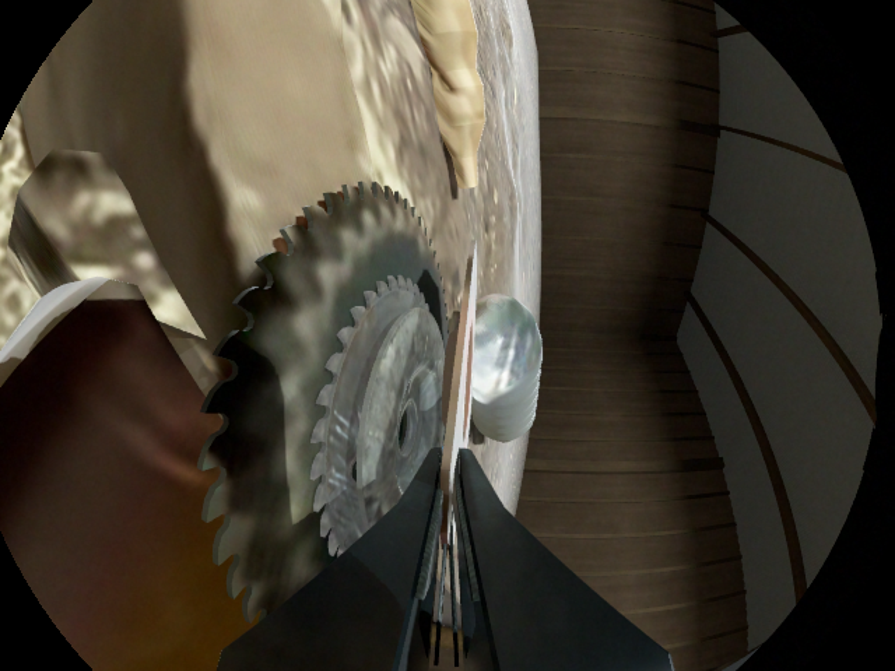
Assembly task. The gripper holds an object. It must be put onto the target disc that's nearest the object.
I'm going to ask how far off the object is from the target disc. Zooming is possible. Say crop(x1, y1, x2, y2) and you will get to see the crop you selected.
crop(210, 150, 650, 590)
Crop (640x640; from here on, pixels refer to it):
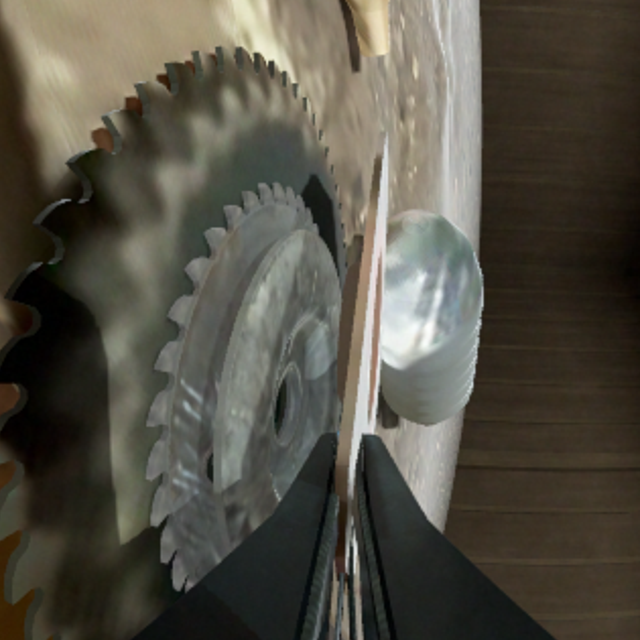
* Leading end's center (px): x=346, y=334
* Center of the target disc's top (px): x=307, y=401
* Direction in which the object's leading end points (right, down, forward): [-0.99, -0.06, 0.11]
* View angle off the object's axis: 84°
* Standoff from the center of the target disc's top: 0.0053 m
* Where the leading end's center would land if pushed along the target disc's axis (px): x=328, y=333
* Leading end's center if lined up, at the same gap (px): x=328, y=403
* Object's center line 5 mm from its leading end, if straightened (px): x=363, y=335
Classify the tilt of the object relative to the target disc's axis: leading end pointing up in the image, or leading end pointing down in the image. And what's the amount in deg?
0°
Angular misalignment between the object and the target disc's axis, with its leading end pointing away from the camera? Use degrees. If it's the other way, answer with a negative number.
-7
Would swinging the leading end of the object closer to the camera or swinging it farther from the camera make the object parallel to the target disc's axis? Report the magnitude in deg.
Farther, 7°
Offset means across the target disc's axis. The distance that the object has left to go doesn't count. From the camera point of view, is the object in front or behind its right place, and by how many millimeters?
Behind, 13.4 mm
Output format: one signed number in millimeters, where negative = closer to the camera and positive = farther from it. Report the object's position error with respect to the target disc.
13.4
